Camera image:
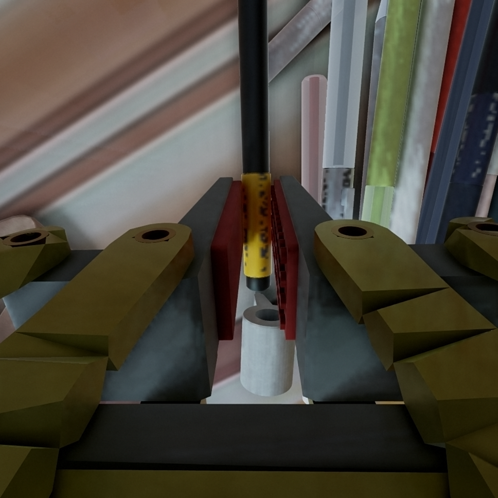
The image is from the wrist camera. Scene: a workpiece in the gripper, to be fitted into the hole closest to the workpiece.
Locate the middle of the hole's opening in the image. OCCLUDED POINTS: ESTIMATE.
[269, 314]
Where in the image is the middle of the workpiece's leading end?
[258, 288]
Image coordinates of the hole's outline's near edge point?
[269, 321]
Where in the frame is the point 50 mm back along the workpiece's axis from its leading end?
[255, 144]
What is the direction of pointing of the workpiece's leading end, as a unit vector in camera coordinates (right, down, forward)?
[0.03, 0.98, 0.21]
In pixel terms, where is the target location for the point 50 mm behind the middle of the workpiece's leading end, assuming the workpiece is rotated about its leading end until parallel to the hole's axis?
[265, 144]
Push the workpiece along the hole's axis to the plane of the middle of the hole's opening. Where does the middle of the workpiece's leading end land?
[257, 313]
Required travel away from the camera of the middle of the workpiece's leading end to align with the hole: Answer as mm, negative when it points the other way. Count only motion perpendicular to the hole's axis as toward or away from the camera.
-0.4
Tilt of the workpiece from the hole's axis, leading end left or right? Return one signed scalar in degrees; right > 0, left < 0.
3.7
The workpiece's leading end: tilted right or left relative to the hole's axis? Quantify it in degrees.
Right, 3.7°
